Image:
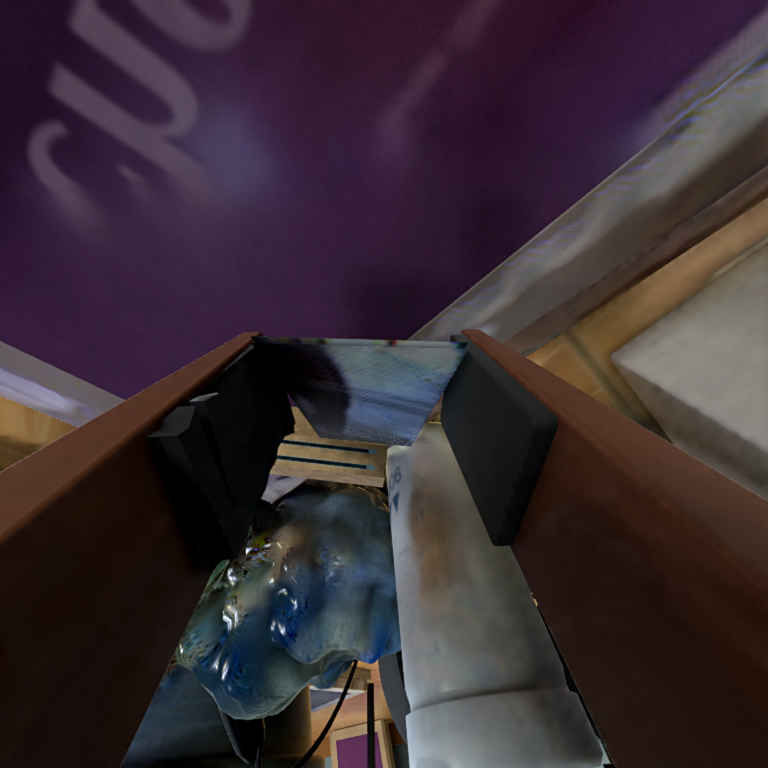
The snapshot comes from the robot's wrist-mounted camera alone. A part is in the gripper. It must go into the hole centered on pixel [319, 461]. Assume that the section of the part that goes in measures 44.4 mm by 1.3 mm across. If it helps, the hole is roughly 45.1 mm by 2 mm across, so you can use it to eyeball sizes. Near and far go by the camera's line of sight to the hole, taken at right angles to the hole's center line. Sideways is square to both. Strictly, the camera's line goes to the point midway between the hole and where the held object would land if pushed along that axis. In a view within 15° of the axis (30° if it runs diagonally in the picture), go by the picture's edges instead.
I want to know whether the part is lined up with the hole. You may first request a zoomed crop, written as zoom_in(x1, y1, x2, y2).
zoom_in(210, 210, 530, 530)
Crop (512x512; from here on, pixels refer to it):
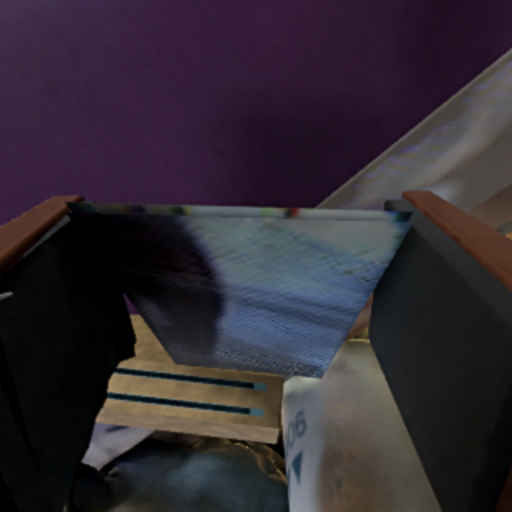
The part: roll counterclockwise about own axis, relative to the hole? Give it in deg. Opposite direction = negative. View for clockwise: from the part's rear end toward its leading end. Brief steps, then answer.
Across its leading end, its midline runs from [176, 364] to [321, 376]
Matched to the hole, that would run from [176, 361] to [321, 379]
So it's rolled about 2° counterclockwise
Final answer: 2
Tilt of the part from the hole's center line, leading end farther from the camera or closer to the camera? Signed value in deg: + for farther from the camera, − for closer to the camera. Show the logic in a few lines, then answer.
If it were straight, the part would be seen about 17° from end-on
It's seen about 12° from end-on
Its rear end leans 17 - 12 = 5° closer to the camera, so its leading end points farther from the camera
Final answer: 5
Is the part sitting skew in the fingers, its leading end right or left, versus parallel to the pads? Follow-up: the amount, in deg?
1 degree left
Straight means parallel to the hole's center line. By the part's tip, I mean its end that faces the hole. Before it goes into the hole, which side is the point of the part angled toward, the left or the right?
It's angled toward the right.
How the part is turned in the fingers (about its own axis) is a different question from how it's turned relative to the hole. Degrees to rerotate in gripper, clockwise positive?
-7°
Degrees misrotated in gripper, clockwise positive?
+7°
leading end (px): [249, 370]
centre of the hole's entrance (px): [175, 403]
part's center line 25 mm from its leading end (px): [248, 349]
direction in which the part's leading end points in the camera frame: [-0.05, 0.41, 0.91]
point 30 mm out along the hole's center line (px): [153, 372]
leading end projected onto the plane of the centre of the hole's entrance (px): [249, 373]
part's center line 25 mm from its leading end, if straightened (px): [247, 340]
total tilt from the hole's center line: 6 degrees
